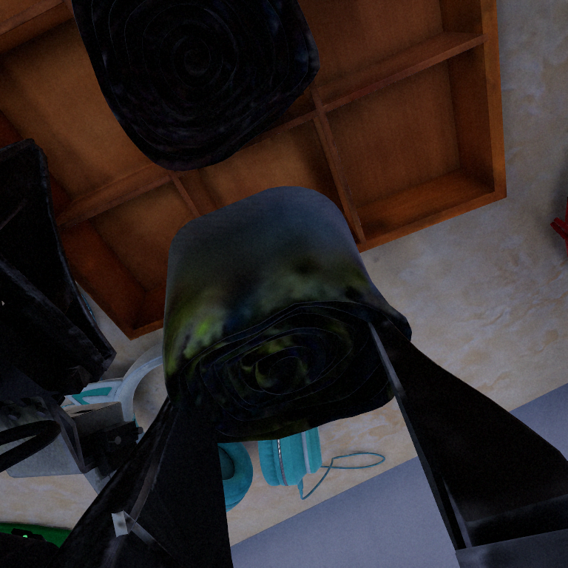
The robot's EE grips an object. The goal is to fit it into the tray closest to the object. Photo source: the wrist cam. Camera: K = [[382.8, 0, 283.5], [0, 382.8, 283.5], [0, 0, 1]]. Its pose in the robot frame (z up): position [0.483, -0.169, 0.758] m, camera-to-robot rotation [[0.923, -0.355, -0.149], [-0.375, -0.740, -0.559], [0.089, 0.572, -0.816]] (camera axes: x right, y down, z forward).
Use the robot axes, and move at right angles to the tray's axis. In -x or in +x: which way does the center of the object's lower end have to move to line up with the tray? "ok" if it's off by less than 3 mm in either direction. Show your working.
Move right ≈ 7.0 mm, along [0.96, -0.27, 0.00]
Move away from the camera ≈ -0.1 mm, along [-0.27, -0.96, 0.00]
x: 7.0 × 0.96 + -0.1 × -0.27 = 6.7 mm
=> +x
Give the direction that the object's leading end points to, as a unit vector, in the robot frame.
[0.02, 0.20, -0.98]
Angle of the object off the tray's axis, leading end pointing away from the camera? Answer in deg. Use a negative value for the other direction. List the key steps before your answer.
If it were straight, the object would be seen about 32° from end-on
It's seen about 44° from end-on
Its rear end leans 44 - 32 = 12° away from the camera, so its leading end points toward the camera
=> -12
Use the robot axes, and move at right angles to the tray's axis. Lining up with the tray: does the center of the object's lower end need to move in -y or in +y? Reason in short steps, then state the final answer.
Move right ≈ 7.0 mm, along [0.96, -0.27, 0.00]
Move away from the camera ≈ -0.1 mm, along [-0.27, -0.96, 0.00]
y: 7.0 × -0.27 + -0.1 × -0.96 = -1.8 mm
=> -y
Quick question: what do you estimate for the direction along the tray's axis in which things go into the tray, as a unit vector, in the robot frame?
[0.00, 0.00, -1.00]
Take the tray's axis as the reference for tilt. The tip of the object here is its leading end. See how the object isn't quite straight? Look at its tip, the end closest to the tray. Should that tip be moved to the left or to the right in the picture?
Right
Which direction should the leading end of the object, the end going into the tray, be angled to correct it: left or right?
right
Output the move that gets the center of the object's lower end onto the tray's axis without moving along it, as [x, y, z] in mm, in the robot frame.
[6.7, -1.8, 0.0]
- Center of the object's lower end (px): (270, 266)
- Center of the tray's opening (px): (276, 212)
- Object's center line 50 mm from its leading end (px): (286, 357)
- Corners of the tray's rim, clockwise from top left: (177, 177), (318, 114), (360, 243), (243, 288)
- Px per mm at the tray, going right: 1.7
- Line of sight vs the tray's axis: 25°
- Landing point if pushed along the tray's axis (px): (264, 214)
